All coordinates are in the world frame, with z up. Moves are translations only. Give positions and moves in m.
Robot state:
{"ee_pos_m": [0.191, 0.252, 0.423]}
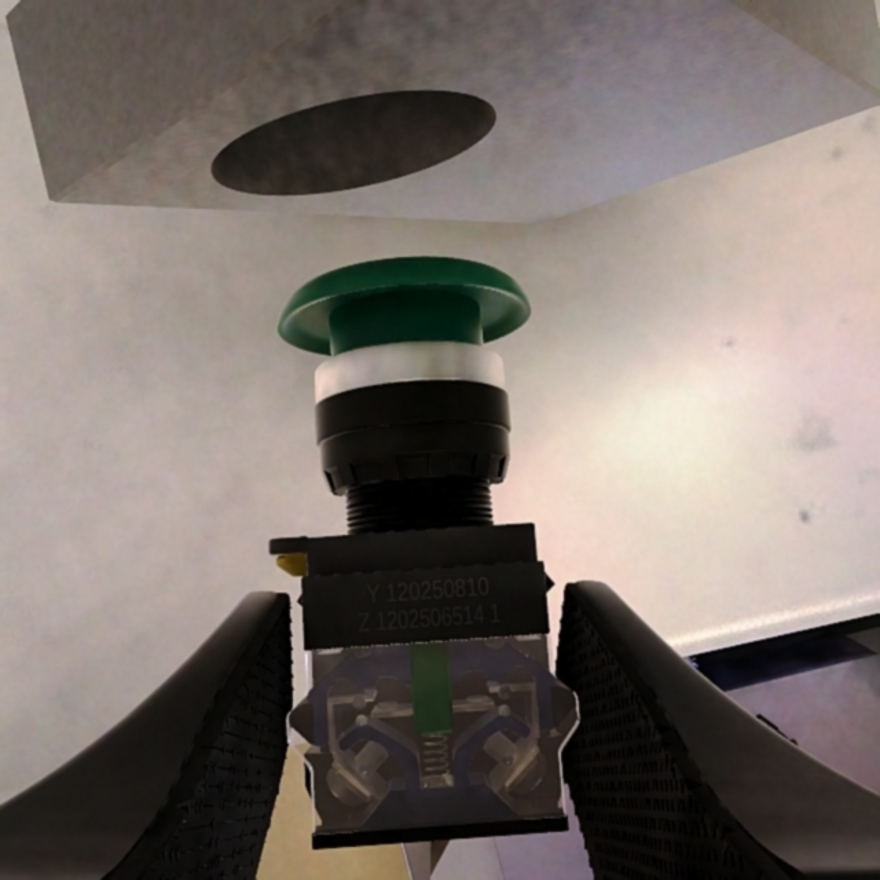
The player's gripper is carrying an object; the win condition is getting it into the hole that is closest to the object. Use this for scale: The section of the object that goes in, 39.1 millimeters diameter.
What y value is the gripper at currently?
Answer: 0.252 m
